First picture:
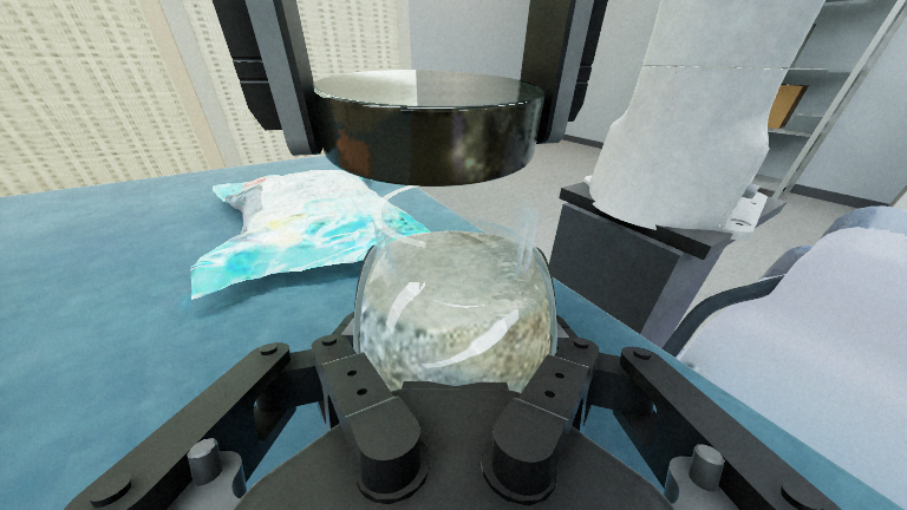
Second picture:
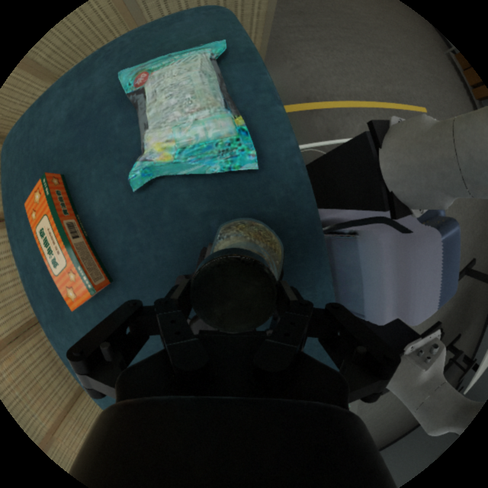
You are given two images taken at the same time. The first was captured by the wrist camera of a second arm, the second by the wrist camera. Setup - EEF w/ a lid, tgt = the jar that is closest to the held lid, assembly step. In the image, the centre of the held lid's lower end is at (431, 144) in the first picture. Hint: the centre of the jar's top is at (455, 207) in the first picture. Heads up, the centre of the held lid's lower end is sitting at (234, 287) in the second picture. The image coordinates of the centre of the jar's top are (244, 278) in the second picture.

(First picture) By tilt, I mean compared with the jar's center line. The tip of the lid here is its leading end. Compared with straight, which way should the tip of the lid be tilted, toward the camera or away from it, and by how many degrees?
Toward the camera, 4.5°

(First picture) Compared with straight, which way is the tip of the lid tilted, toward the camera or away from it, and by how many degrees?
Away from the camera, 4.5°

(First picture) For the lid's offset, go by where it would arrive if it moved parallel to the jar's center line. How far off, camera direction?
1.5 mm too close to the camera.

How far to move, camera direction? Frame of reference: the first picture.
1.5 mm away from the camera.
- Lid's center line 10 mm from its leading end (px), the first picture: (431, 110)
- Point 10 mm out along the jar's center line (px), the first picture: (455, 181)
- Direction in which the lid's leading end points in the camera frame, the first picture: [-0.03, 0.79, 0.61]
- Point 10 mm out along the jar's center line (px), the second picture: (244, 282)
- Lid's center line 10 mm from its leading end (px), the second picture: (234, 293)
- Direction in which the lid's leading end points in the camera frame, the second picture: [-0.03, -0.25, 0.97]
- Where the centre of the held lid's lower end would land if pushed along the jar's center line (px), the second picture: (235, 277)
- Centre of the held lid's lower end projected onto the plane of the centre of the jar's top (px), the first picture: (433, 209)
